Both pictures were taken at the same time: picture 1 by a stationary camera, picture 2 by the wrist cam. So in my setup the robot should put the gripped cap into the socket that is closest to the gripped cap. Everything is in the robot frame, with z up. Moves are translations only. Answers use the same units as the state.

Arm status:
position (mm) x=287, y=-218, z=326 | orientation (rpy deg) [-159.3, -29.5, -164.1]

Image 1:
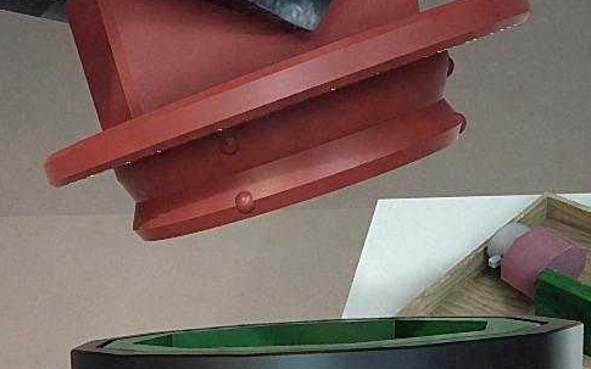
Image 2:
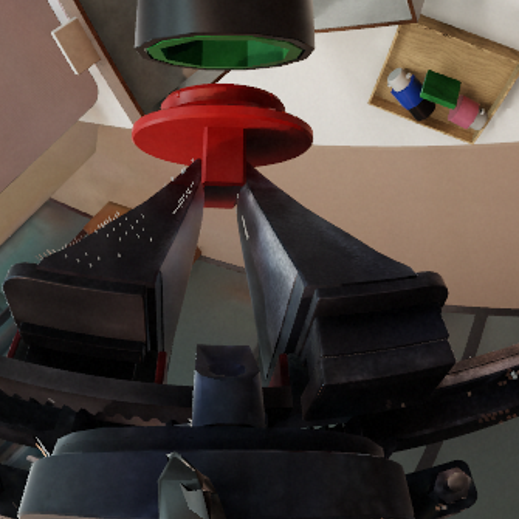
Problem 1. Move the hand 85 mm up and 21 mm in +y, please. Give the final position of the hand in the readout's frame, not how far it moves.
x=287, y=-197, z=411
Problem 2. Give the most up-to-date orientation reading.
[-159.3, -29.5, -164.1]
